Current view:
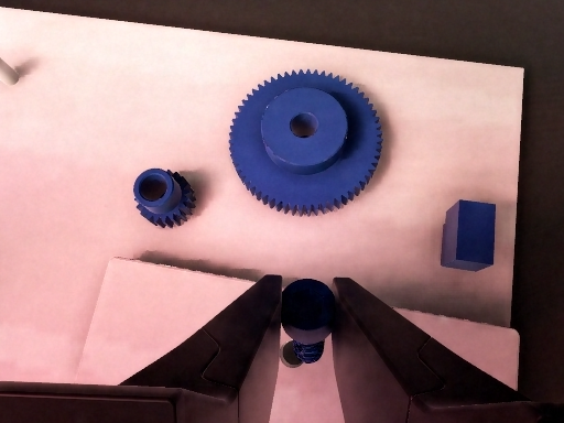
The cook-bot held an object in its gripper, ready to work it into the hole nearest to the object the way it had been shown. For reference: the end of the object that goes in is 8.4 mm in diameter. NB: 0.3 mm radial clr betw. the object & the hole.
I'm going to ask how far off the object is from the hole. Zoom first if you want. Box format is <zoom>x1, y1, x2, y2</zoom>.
<zoom>240, 283, 380, 423</zoom>
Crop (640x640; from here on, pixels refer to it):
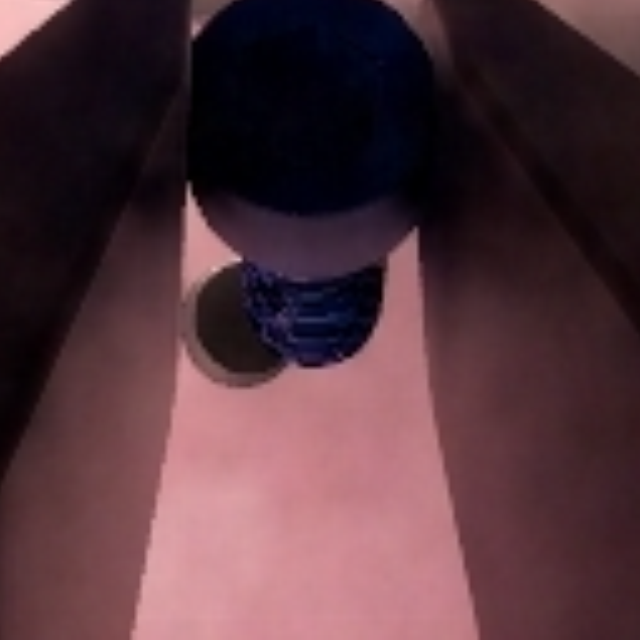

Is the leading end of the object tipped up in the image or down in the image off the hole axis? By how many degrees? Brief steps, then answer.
Leading end at (312, 300)
20 mm back along its center line: (311, 157)
If it were straight, that would be at (308, 311)
The difference has a component of 153.8 px up in the image
At about 20.26 px/mm, that's 153.8 / 20.26 = 7.6 mm
Its tail end leans asin(7.6 / 20) = 22° that way, so its leading end points down in the image
Answer: 22 degrees down

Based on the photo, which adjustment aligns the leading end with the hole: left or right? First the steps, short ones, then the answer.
Leading end at (312, 300), hole at (240, 324)
Gap along the axis ≈ 35.1 mm
Pushed straight in, it lands at (317, 286)
Its miss has a component of 77.4 px right
Scale that way ≈ 13.12 px/mm
Offset = 77.4 / 13.12 = 5.9 mm
Answer: Left

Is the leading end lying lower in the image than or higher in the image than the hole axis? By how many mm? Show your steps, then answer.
Leading end at (312, 300), hole at (240, 324)
Gap along the axis ≈ 35.1 mm
Pushed straight in, it lands at (317, 286)
Its miss has a component of 37.2 px up in the image
Scale that way ≈ 13.73 px/mm
Offset = 37.2 / 13.73 = 2.7 mm
Answer: 2.7 mm higher

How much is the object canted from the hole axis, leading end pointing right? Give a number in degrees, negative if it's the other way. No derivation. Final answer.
-1

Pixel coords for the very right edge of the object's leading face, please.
(382, 300)

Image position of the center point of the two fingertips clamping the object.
(280, 61)

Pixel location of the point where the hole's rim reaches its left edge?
(181, 323)

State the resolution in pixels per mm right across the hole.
13.1

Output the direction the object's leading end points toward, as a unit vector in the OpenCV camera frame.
[0.05, 0.61, 0.79]

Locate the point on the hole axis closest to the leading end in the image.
(214, 347)

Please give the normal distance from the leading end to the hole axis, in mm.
6.5
